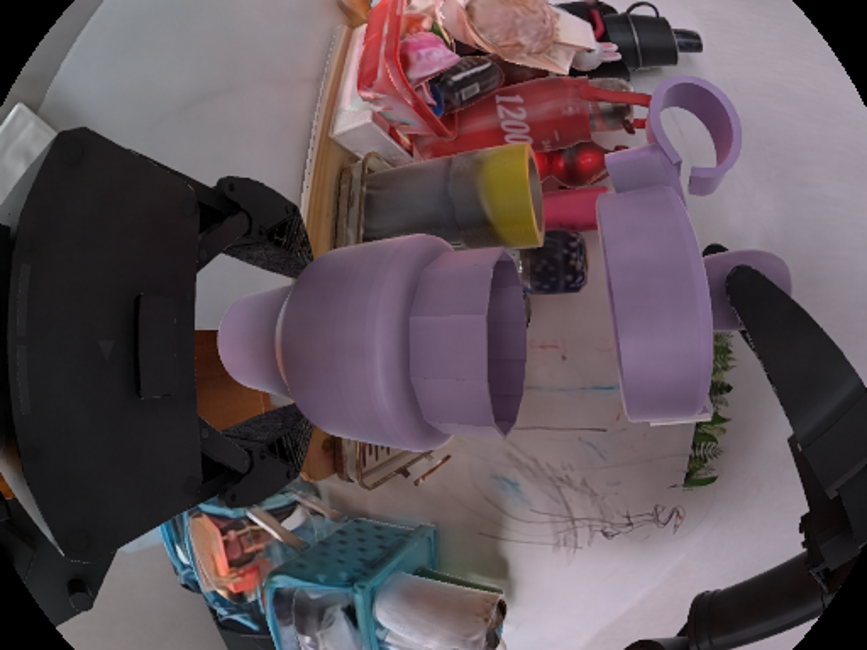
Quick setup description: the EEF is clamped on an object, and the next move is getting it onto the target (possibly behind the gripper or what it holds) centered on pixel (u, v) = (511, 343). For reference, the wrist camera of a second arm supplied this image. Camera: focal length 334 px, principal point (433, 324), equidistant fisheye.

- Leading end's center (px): (620, 307)
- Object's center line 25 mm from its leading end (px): (686, 297)
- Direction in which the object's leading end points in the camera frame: [-0.79, 0.12, 0.59]
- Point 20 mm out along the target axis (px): (563, 342)
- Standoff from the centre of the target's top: 41.8 mm
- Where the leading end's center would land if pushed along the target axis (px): (509, 310)
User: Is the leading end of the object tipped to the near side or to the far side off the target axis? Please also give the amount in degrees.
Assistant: 11 deg to the far side
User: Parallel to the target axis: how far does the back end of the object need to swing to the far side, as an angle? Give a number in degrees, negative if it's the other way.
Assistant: 11
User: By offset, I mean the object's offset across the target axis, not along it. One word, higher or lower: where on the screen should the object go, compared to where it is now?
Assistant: lower
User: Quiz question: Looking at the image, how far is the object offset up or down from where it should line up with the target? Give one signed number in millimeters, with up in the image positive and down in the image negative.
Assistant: +12.4 mm
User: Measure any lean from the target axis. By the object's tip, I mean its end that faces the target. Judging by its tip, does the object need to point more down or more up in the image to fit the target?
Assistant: up
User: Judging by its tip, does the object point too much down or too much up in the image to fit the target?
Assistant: down
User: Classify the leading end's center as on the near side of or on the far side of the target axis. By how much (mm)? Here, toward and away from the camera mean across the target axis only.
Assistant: Can't tell exactly from this view: somewhere between 9.0 mm to the near side and 4.0 mm to the far side. A closer look or another angle would help.
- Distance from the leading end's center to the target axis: 12.7 mm
